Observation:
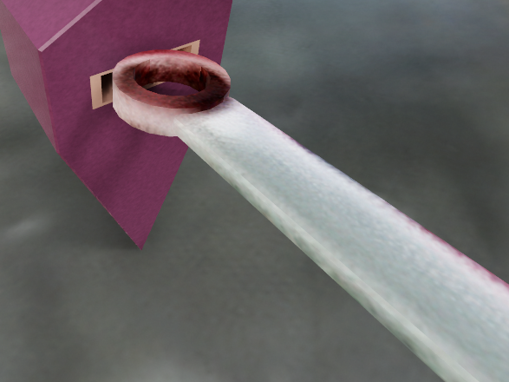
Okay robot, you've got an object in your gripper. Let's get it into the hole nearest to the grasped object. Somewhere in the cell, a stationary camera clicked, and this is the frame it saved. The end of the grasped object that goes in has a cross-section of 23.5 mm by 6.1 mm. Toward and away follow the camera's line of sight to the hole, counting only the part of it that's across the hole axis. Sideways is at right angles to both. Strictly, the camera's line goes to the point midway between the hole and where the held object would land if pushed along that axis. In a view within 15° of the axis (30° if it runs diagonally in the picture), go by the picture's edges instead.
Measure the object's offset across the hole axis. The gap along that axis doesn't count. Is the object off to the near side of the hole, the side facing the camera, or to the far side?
near
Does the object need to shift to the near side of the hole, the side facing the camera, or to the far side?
far
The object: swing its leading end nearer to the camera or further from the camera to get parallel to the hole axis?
Nearer
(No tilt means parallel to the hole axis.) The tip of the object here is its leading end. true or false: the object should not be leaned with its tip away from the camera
true
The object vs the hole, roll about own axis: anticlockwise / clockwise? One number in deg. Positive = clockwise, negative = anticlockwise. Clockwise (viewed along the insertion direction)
5
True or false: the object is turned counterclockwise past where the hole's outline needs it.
False
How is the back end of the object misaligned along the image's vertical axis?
Tilted up
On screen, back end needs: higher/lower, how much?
Lower, 4°
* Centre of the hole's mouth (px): (148, 73)
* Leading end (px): (139, 64)
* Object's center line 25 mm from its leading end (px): (214, 122)
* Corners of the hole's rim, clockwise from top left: (100, 75), (191, 44), (188, 70), (102, 103)
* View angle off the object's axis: 42°
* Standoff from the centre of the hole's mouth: 2 mm
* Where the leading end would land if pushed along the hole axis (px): (135, 60)
